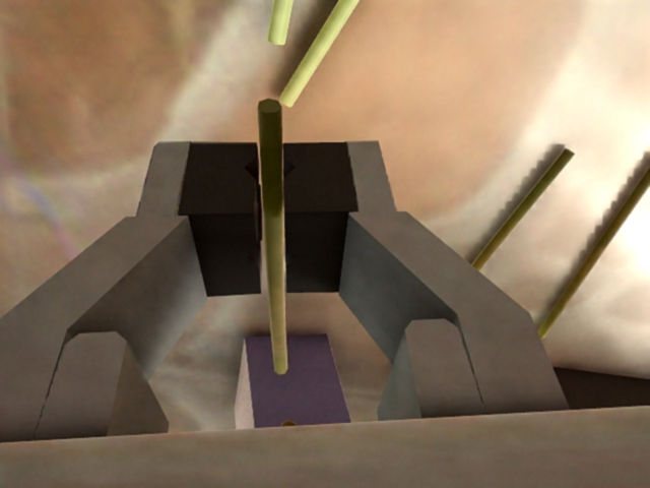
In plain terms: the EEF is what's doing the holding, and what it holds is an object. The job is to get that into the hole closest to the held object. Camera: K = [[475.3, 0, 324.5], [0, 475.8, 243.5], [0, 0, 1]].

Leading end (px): (281, 368)
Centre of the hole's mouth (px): (289, 427)
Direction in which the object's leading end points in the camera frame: [-0.05, 0.62, 0.78]
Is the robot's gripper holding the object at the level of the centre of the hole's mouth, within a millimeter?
No
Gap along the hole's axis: 32.5 mm
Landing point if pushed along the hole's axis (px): (267, 428)
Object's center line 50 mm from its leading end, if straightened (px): (312, 231)
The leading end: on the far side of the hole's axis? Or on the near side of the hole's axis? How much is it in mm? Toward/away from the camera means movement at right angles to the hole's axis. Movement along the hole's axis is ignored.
Near side, 2.3 mm
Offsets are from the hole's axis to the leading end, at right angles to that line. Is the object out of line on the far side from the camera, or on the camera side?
On the camera side, 2.3 mm.
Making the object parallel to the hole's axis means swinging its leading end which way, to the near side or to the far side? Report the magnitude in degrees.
Near side, 14°
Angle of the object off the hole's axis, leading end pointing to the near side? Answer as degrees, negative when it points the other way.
-14
